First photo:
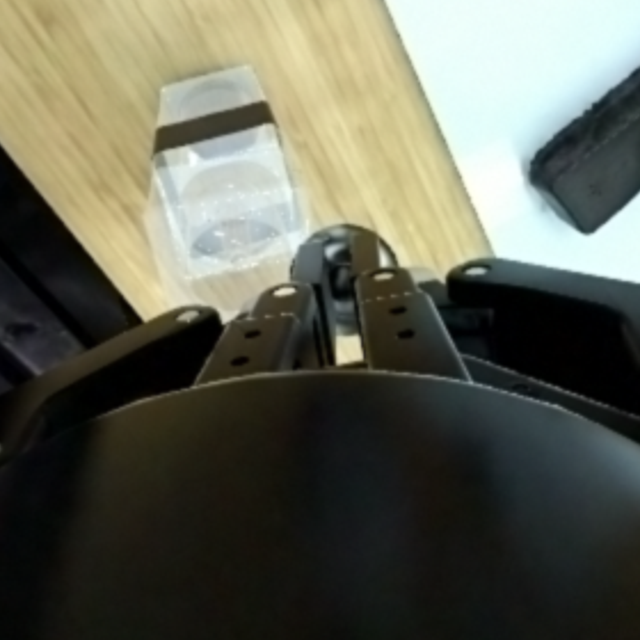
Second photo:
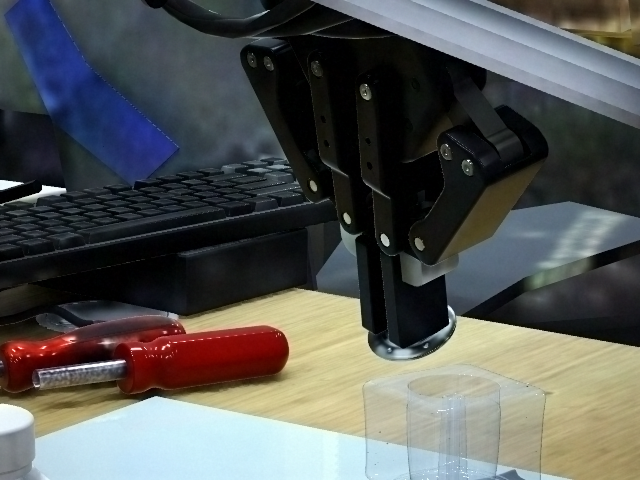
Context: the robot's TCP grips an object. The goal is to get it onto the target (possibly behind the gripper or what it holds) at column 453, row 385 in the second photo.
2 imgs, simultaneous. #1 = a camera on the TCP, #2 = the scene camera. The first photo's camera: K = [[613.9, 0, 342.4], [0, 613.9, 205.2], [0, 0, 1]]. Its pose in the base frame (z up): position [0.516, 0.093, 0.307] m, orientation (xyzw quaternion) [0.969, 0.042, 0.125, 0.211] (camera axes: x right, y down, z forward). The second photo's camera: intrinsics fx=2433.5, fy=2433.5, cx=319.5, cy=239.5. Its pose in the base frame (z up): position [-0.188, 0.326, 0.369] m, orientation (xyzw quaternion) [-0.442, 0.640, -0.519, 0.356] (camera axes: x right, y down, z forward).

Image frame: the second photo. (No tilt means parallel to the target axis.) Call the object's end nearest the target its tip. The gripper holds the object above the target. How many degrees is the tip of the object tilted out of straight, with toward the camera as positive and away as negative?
-27.0°
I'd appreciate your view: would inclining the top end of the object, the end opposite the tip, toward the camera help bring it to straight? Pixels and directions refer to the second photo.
No
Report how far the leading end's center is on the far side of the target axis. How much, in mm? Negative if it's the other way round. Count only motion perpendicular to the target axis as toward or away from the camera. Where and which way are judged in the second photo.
+24.5
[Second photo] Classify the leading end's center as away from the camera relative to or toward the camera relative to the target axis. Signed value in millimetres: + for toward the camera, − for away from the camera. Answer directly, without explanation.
-24.5
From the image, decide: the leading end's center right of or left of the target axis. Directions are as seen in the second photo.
Left
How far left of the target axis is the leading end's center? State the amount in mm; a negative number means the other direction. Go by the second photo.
+14.4
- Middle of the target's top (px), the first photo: [240, 267]
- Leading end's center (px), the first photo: [345, 279]
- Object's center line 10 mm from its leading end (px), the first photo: [343, 283]
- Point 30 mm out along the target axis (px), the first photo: [249, 328]
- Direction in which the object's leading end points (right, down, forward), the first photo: [0.04, 0.03, 1.00]
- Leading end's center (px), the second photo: [412, 330]
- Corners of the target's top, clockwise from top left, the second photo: [358, 380], [466, 361], [551, 390], [440, 412]
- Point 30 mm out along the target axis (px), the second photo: [455, 299]
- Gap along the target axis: 12.9 mm
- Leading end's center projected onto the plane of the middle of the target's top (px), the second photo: [411, 366]
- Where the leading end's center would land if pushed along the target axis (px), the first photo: [335, 257]
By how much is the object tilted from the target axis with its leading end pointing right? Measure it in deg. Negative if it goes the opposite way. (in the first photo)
+7.9
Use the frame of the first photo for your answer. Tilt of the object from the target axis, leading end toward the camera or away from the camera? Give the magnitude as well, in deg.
Away, 29.7°
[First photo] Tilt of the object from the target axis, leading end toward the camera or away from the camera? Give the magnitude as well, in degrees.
Away, 29.7°
